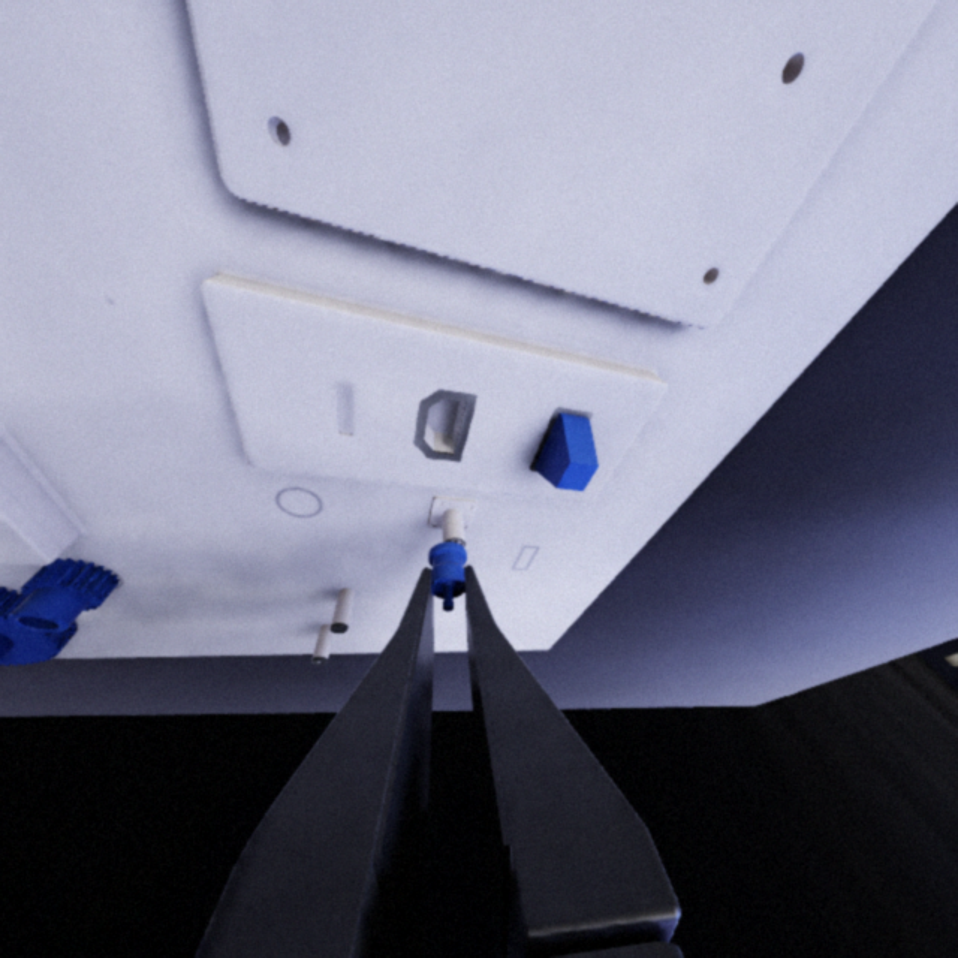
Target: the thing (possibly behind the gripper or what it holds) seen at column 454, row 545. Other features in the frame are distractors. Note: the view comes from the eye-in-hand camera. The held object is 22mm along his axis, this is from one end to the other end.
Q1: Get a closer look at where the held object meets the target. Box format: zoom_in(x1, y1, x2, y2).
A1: zoom_in(380, 500, 530, 650)
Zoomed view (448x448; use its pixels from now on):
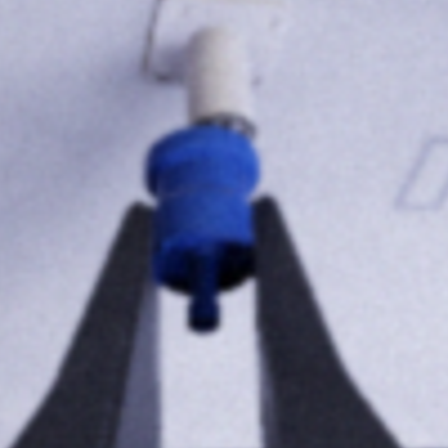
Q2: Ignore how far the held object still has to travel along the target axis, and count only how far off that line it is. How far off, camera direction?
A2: 2 mm too far from the camera.
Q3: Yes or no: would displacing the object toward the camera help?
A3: Yes
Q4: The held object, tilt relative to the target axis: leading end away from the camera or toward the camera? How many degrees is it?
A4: 1.3 degrees away
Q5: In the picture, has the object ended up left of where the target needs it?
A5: Yes
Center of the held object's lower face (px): (202, 159)
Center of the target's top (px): (221, 137)
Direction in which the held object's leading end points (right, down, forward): [-0.08, -0.64, 0.76]
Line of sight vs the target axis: 53.0 degrees
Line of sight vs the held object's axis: 52.9 degrees
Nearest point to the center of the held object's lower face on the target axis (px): (222, 149)
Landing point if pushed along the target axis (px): (201, 147)
